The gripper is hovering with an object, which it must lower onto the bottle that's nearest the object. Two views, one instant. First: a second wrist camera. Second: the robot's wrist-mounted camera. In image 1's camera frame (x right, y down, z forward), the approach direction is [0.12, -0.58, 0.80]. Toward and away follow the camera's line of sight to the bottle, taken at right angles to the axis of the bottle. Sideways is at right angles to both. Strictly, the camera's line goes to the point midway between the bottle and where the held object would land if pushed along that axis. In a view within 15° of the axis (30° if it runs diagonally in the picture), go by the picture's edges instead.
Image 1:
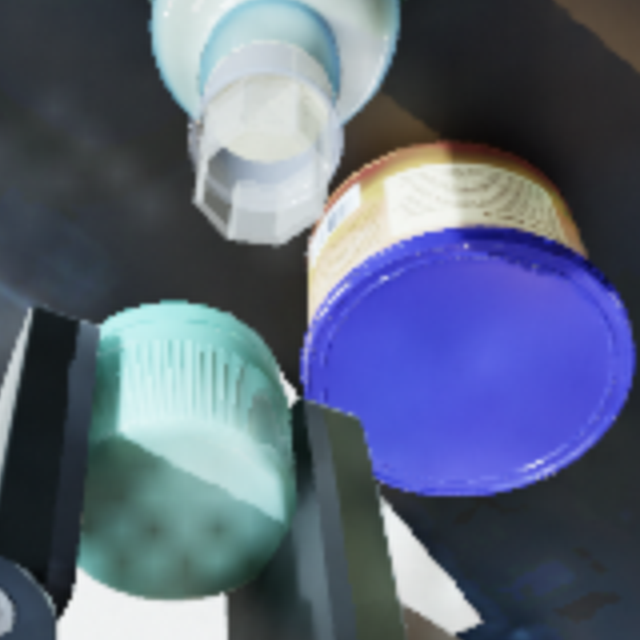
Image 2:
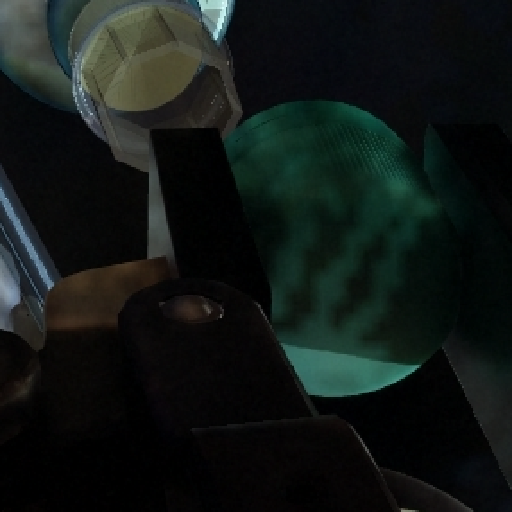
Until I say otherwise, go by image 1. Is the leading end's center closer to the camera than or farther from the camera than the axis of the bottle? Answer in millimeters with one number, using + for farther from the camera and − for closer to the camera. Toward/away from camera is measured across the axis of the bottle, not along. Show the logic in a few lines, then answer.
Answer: Image 1: leading end at [173, 393], bottle at [261, 185]
Image 2: leading end at [306, 202], bottle at [170, 111]
Let g be the gap along the axis, d the offset away from image 1's camera, and s the offset to the right in image 1
s ≈ -8.2 mm
In image 1 it looks 24.1 mm out along the axis: 0.45 g + 0.89 d + 0.05 s = 24.1
In image 2 it looks 16.1 mm out along the axis: 0.38 g - 0.91 d - 0.15 s = 16.1
Solving: g = 47.5 mm, d = 3.5 mm
Answer: 3.5
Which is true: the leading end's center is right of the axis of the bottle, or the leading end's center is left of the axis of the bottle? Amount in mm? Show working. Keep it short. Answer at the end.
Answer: Leading end at [173, 393], bottle at [261, 185]
Gap along the axis ≈ 47.4 mm
Pushed straight on, it lands at [204, 199]
Its miss has a component of 55.3 px left
Scale that way ≈ 6.75 px/mm
Offset = 55.3 / 6.75 = 8.2 mm
Answer: Left, 8.2 mm
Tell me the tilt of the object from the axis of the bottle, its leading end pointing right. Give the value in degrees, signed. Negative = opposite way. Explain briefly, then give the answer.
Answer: Leading end at [173, 393]
20 mm back along its center line: [171, 514]
If it were straight, that would be at [153, 514]
The difference has a component of 17.6 px right
At about 9.98 px/mm, that's 17.6 / 9.98 = 1.8 mm
Its tail end leans asin(1.8 / 20) = 5° that way, so its leading end points left
Answer: -5
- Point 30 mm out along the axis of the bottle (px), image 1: [253, 295]
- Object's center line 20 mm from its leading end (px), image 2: [342, 288]
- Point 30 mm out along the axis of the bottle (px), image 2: [214, 193]
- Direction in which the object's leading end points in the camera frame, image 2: [-0.03, -0.36, 0.93]
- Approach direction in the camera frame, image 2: [-0.11, -0.32, 0.94]
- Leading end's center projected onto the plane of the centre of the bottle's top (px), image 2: [218, 70]
